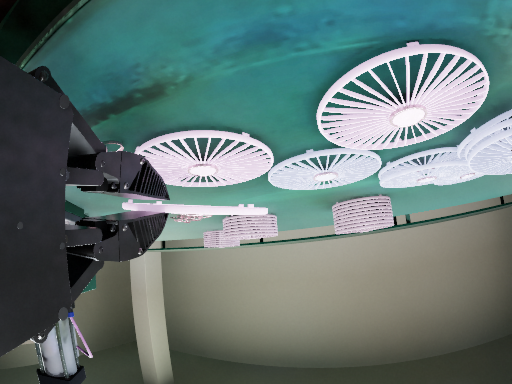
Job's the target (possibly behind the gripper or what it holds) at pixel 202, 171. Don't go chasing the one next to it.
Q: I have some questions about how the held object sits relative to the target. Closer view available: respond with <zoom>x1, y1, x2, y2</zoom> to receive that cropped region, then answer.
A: <zoom>110, 120, 290, 300</zoom>
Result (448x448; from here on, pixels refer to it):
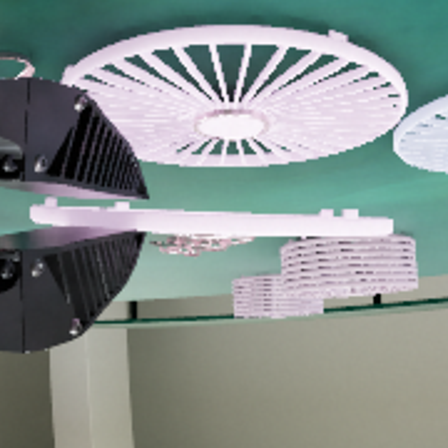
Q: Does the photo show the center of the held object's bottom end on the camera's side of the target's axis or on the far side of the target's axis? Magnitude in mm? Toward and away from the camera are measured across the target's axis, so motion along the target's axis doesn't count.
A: Can't tell exactly from this view: probably between 6 mm to the camera's side and 7 mm to the far side. I'd look again from closer, or from another side.
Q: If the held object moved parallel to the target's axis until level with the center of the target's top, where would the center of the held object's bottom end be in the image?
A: (211, 131)
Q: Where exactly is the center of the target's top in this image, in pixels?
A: (231, 129)
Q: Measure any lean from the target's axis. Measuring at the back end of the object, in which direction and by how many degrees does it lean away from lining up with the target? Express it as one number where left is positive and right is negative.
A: +3°
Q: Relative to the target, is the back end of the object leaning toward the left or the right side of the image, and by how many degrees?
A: Toward the left side, 3 degrees
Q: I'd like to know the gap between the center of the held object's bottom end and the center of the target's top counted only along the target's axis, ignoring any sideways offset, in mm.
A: 31 mm
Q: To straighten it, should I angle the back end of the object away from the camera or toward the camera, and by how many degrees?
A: Toward the camera, 12 degrees
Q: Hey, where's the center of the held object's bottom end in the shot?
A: (212, 205)
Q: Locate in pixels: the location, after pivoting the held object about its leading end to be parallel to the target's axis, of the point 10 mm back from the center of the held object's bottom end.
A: (212, 230)
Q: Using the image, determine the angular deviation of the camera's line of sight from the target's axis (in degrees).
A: 71°
